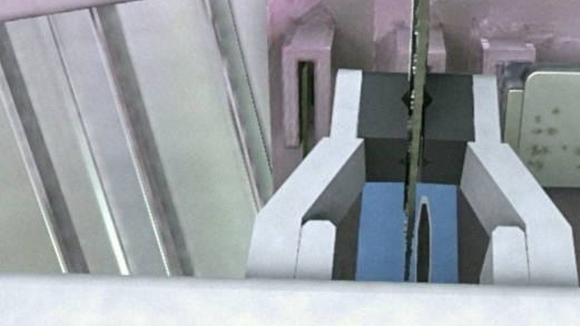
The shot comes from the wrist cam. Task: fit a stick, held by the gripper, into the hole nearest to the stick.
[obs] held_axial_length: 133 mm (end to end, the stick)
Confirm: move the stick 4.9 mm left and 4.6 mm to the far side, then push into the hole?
No. That move goes the wrong way. Move the stick 4.9 mm right and 4.6 mm to the far side. Then slide it straight in.
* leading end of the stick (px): (408, 225)
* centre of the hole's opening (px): (423, 250)
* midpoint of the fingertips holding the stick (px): (416, 82)
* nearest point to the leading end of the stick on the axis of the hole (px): (426, 211)
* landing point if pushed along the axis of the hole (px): (406, 263)
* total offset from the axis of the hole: 6.7 mm
